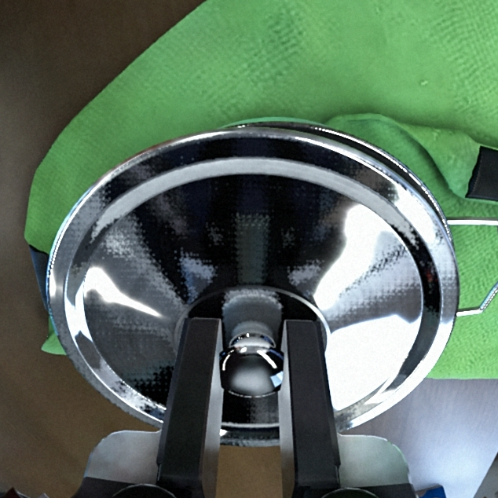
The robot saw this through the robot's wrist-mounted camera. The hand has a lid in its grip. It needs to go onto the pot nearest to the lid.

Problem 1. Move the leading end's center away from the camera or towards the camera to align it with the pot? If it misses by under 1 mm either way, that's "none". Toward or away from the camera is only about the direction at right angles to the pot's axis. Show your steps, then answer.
Leading end at (252, 334), pot at (277, 308)
Gap along the axis ≈ 15.0 mm
Pushed straight on, it lands at (253, 293)
Its miss has a component of 15.2 px towards the camera
Scale that way ≈ 2.89 px/mm
Offset = 15.2 / 2.89 = 5.3 mm
Answer: away

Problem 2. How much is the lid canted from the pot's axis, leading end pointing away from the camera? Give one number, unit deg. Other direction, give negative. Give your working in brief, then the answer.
If it were straight, the lid would be seen about 45° from end-on
It's seen about 46° from end-on
Its back end leans 46 - 45 = 1° away from the camera, so its leading end points towards the camera
Answer: -1

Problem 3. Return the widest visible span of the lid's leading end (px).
407 px

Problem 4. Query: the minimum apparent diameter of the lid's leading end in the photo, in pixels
313 px

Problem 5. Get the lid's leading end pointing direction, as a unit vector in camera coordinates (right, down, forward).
[-0.06, -0.61, 0.79]

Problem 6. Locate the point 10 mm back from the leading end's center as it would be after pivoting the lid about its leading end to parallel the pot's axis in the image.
(251, 367)

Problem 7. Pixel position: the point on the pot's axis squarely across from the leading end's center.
(279, 350)
